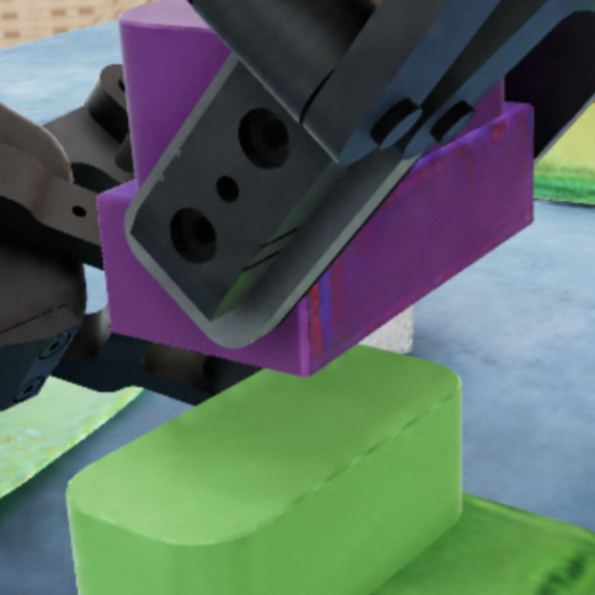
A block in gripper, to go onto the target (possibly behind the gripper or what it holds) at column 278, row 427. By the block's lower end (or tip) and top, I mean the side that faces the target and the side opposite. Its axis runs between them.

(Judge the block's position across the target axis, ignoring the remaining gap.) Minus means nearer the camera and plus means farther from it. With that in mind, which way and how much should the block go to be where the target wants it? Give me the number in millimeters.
-18.8 mm
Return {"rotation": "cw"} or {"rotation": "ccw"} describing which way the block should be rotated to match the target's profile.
{"rotation": "cw"}
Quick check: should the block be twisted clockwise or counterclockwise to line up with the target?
clockwise
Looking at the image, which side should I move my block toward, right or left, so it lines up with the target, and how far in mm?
Left, 9.4 mm
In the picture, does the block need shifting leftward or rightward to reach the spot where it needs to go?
It needs shifting leftward.
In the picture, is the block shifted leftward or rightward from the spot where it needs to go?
It's shifted rightward.
